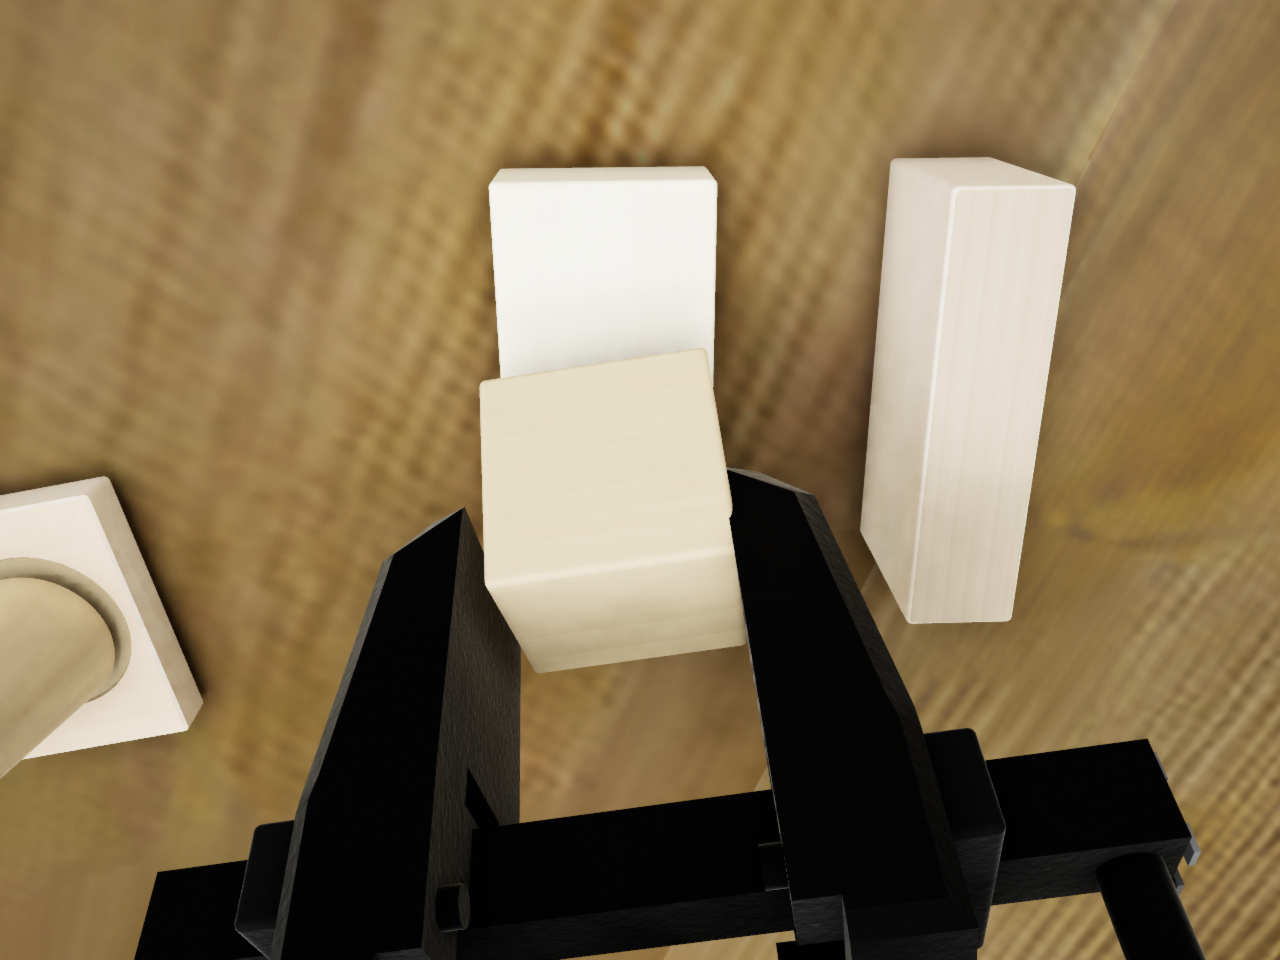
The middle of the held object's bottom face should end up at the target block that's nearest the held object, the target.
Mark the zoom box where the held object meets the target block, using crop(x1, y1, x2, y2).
crop(280, 0, 1050, 770)
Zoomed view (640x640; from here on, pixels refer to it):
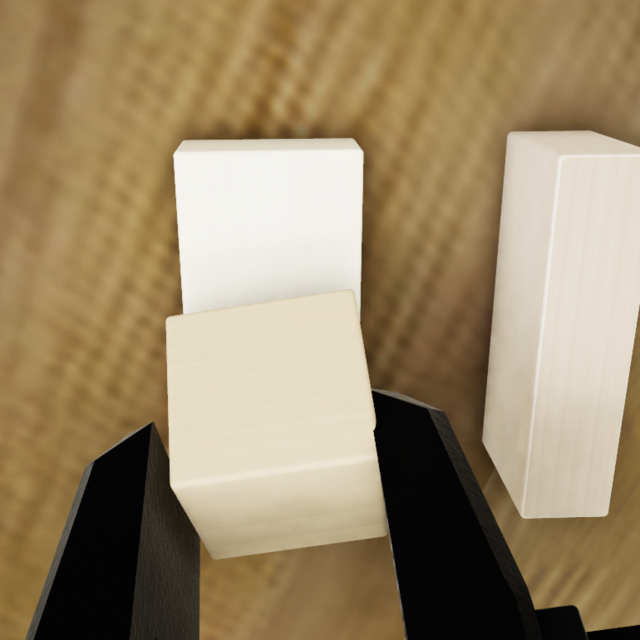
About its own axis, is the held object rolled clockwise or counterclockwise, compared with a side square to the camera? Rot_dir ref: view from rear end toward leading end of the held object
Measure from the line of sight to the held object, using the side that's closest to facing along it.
counterclockwise
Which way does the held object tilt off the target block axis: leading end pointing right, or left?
left
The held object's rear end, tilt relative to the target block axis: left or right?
right
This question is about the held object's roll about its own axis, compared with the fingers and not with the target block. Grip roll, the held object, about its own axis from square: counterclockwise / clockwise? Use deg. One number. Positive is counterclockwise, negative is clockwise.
-1.4
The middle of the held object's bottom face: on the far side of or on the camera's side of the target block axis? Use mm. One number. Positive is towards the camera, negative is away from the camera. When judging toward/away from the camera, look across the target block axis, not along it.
0
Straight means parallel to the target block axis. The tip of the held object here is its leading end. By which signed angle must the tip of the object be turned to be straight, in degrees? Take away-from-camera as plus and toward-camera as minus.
+35.4°
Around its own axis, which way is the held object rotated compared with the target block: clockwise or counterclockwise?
counterclockwise
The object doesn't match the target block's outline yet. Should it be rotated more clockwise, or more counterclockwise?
It should be rotated more clockwise.
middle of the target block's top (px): (272, 332)
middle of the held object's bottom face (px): (272, 353)
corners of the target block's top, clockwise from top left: (171, 150), (364, 148), (357, 485), (193, 489)
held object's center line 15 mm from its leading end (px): (280, 435)
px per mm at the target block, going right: 5.9
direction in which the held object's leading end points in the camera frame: [-0.10, -0.85, 0.51]
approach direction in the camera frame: [-0.03, -0.40, 0.92]
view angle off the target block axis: 19.0°
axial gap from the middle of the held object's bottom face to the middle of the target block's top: 10 mm
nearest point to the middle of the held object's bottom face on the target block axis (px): (272, 353)
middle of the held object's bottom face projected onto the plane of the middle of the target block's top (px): (272, 331)
